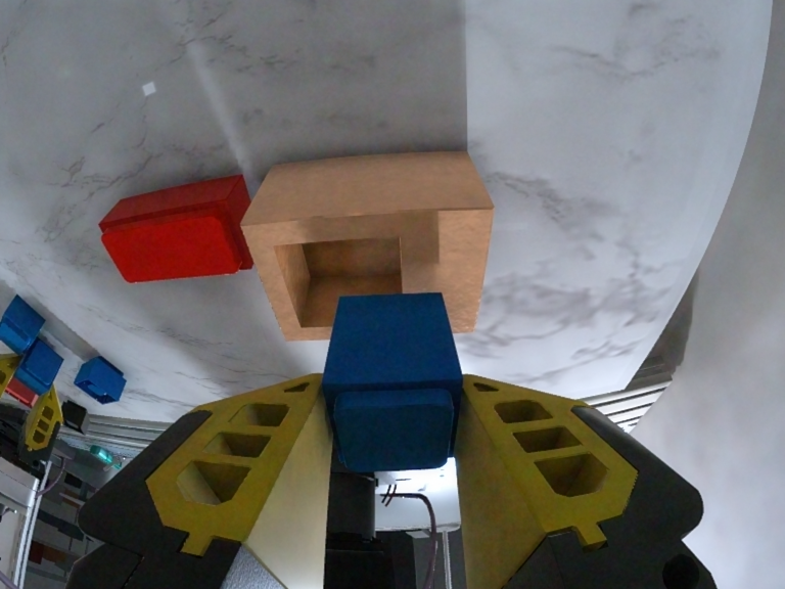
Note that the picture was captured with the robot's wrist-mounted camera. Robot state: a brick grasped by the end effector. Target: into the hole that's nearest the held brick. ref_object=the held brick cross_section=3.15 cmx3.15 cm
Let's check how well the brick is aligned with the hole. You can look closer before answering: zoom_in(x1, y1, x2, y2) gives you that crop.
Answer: zoom_in(180, 140, 530, 490)
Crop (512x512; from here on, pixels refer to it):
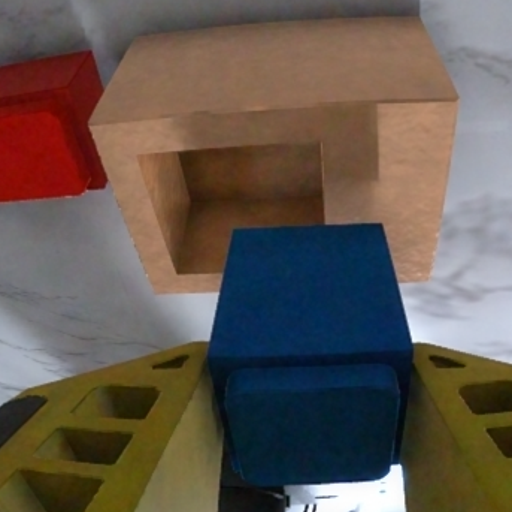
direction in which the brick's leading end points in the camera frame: [-0.01, -0.50, 0.86]
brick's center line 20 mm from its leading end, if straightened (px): x=312, y=363
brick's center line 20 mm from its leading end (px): x=311, y=347
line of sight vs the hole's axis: 44.2°
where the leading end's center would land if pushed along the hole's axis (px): x=309, y=262
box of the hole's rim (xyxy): [135, 141, 327, 275]
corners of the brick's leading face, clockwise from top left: x=232, y=227, x=382, y=221, x=377, y=335, x=247, y=340
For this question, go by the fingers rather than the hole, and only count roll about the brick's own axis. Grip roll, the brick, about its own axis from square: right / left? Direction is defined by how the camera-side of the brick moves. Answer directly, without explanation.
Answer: left
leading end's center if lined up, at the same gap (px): x=237, y=240
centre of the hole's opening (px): x=239, y=216
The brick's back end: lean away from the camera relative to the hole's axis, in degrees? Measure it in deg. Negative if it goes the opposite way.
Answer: -14.7
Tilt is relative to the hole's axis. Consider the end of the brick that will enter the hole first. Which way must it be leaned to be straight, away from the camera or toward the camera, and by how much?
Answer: Toward the camera, 14.7°
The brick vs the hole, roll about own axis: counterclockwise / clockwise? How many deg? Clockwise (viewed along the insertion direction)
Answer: 1.1° clockwise
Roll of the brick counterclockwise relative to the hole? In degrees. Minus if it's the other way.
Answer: -1.1
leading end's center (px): x=310, y=286
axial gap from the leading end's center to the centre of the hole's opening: 7.1 mm
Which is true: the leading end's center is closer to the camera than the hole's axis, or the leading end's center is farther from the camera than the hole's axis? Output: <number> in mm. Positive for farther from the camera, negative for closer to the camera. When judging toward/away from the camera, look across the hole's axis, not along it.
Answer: 14.1
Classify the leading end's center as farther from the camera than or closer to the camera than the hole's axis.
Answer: farther
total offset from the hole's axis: 21.2 mm
